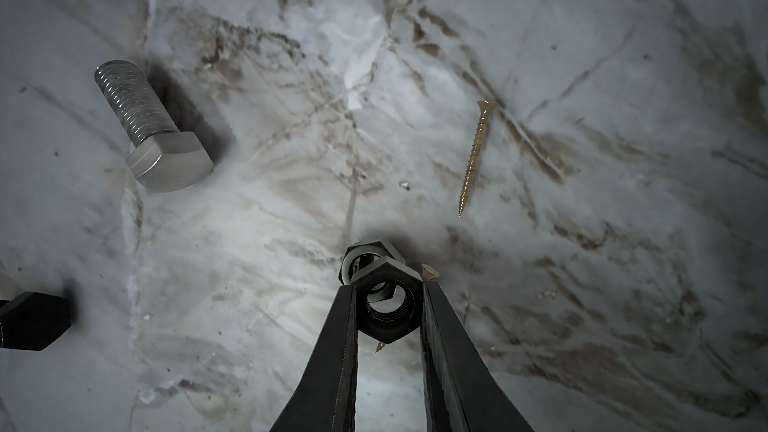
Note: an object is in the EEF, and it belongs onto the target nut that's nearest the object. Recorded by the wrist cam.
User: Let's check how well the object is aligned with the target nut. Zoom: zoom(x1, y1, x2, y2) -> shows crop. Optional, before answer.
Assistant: zoom(310, 150, 510, 350)
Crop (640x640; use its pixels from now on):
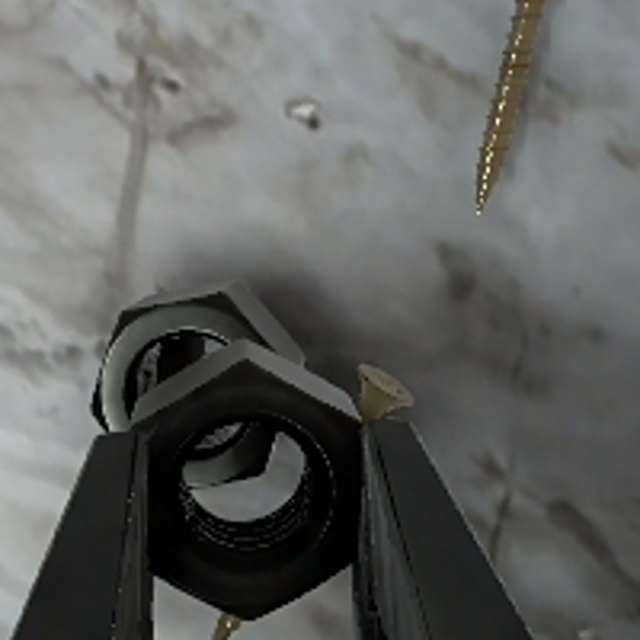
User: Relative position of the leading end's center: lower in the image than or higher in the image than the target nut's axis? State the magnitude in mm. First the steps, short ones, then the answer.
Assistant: Leading end at x=243, y=454, target nut at x=189, y=396
Gap along the axis ≈ 9.8 mm
Pushed straight on, it lands at x=256, y=427
Its miss has a component of 28.7 px down in the image
Scale that way ≈ 9.12 px/mm
Offset = 28.7 / 9.12 = 3.1 mm
Answer: 3.1 mm lower
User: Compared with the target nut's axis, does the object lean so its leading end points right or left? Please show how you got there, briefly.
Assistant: Leading end at x=243, y=454
10 mm back along its center line: x=246, y=489
If it were straight, that would be at x=226, y=487
The difference has a component of 19.6 px right
At about 11.1 px/mm, that's 19.6 / 11.1 = 1.8 mm
Its back end leans asin(1.8 / 10) = 10° that way, so its leading end points left
Answer: Left
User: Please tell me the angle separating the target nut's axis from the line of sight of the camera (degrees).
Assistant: 18
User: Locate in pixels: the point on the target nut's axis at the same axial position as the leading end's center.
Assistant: x=169, y=420
